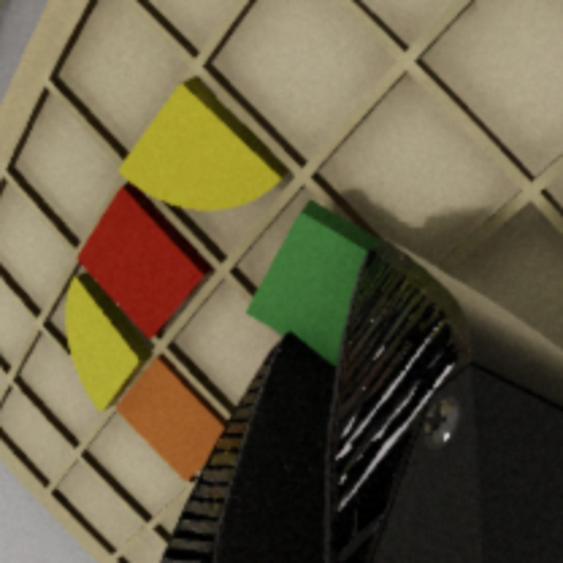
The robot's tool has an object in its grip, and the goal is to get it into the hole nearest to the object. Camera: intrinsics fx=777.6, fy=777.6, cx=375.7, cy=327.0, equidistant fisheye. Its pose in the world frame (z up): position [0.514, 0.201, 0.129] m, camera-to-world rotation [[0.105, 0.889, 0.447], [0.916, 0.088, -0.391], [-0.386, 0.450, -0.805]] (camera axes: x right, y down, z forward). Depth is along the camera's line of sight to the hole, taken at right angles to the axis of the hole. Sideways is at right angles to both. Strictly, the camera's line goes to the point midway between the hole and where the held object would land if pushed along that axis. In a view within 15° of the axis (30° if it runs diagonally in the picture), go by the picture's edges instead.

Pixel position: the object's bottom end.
(342, 288)
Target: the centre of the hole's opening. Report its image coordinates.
(312, 281)
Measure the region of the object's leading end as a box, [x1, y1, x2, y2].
[254, 198, 439, 367]
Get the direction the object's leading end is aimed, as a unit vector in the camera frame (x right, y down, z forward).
[0.25, -0.59, 0.77]
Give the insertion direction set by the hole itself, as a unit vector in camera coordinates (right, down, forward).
[0.39, -0.45, 0.80]
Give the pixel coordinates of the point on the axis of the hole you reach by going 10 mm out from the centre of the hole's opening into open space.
(288, 303)
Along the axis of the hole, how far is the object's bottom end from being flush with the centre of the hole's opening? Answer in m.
0.006 m
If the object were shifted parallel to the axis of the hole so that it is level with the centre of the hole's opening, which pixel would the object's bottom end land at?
(355, 275)
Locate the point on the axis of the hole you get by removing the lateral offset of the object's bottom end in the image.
(299, 293)
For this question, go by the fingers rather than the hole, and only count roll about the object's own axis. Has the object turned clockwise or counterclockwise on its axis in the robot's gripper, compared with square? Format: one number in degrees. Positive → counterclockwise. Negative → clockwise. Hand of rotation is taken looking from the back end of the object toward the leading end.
10
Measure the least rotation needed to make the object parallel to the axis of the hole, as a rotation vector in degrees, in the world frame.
[7, -9, 0]
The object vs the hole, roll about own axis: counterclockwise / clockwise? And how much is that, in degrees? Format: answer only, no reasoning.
counterclockwise, 11°
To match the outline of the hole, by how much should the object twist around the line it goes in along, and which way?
Clockwise, 11°.
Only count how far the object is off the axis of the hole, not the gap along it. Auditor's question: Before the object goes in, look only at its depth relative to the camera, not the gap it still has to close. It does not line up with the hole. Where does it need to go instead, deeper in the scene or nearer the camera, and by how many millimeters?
Deeper in the scene, 8 mm
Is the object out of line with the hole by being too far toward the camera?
Yes
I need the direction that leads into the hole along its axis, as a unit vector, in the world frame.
[0.00, 0.00, -1.00]
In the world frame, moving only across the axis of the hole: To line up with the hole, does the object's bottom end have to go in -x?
no
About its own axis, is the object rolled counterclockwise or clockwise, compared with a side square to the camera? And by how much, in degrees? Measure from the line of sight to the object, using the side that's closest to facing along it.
clockwise, 4°
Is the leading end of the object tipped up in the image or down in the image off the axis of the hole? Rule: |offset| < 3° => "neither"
up
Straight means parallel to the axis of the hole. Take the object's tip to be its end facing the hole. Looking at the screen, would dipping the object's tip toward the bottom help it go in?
Yes
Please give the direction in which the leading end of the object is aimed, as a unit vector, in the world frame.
[-0.15, -0.12, -0.98]
